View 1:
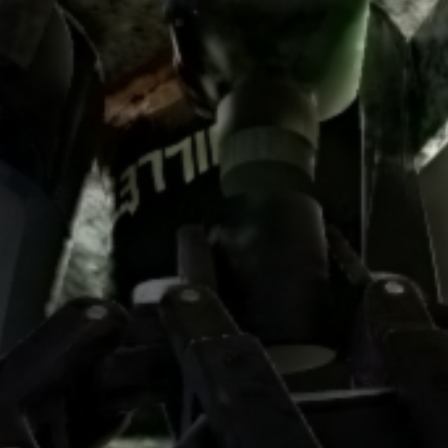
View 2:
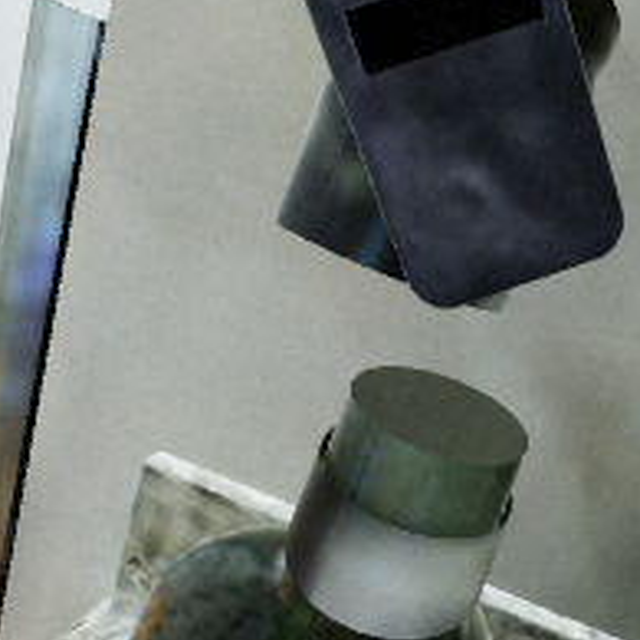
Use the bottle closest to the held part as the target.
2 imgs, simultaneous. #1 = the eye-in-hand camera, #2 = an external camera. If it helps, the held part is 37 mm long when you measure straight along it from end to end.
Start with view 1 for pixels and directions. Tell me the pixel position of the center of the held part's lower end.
[262, 218]
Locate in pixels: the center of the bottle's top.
[267, 187]
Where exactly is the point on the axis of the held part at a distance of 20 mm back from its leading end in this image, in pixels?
[269, 292]
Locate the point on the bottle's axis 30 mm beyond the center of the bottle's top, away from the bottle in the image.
[264, 281]
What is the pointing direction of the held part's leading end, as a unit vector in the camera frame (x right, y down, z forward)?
[-0.02, -0.89, 0.46]
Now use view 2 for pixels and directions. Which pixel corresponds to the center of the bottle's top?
[442, 409]
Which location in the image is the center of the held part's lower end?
[394, 266]
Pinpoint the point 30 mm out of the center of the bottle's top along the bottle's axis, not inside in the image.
[516, 215]
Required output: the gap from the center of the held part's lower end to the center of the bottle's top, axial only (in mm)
18.6
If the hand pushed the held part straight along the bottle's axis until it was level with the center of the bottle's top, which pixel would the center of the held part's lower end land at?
[352, 391]
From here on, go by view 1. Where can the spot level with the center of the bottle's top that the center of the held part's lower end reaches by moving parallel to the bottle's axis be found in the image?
[263, 159]
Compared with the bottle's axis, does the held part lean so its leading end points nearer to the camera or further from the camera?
nearer
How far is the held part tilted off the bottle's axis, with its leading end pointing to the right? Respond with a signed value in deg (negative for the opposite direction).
-7
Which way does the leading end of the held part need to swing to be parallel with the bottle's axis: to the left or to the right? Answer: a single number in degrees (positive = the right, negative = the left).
7
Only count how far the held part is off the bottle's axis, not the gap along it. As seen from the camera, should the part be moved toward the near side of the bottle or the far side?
far
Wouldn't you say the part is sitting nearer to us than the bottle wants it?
Yes
